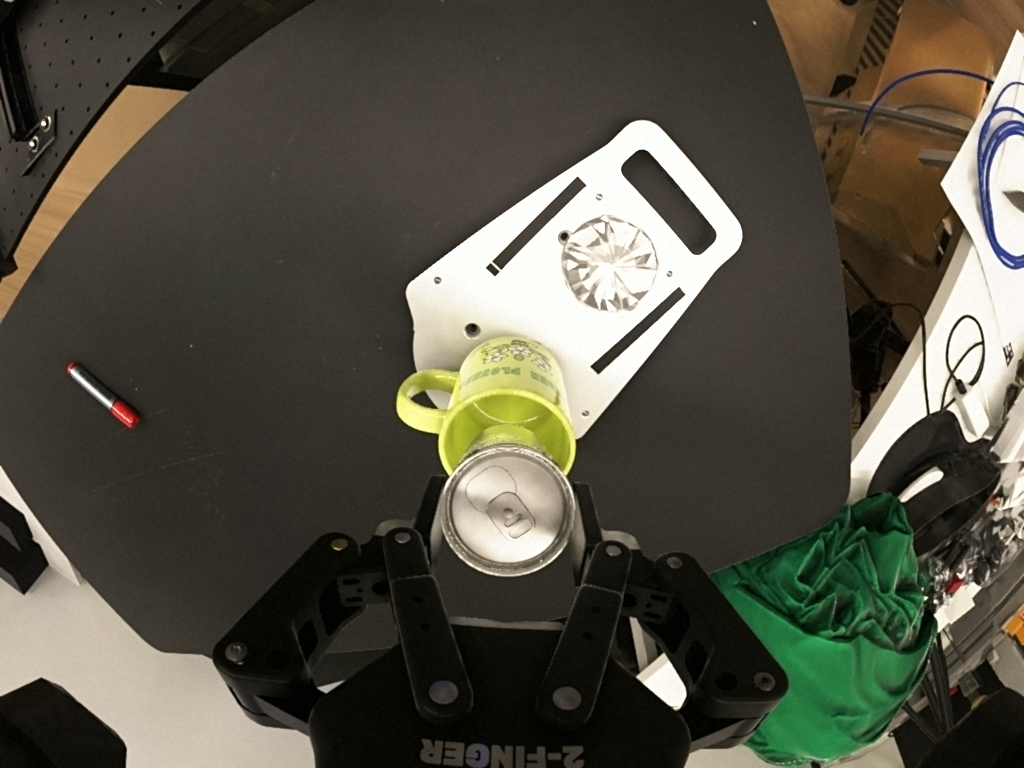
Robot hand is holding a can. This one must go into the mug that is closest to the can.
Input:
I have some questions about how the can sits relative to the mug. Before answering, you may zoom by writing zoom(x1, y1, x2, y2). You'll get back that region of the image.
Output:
zoom(320, 300, 690, 670)
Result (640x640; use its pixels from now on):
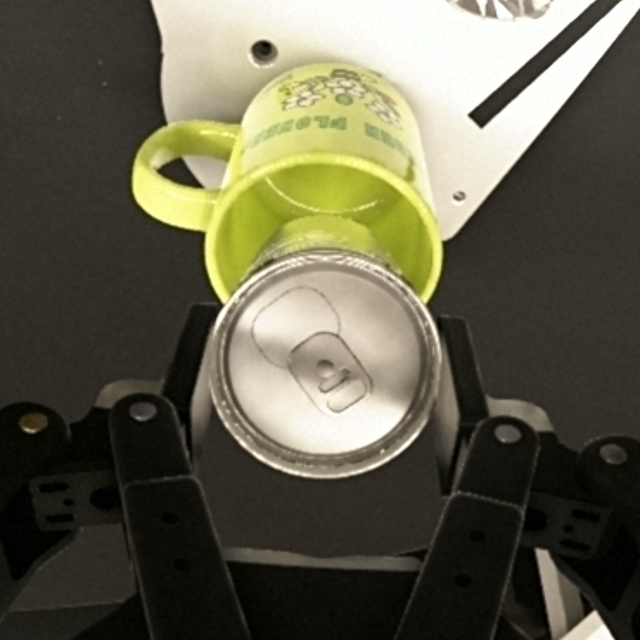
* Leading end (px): (323, 285)
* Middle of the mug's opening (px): (323, 261)
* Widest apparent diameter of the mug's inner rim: 219 px
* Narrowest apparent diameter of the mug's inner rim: 181 px
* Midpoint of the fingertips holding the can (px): (325, 337)
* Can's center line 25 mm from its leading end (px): (323, 299)
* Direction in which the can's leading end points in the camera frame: [-0.01, 0.00, 1.00]
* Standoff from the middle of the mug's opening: 14.4 mm
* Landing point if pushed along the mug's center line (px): (324, 262)
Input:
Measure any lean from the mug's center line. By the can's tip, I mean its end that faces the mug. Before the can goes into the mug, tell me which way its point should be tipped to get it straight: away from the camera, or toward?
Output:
Toward
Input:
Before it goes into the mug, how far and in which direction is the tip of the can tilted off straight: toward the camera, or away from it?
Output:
26° away from the camera
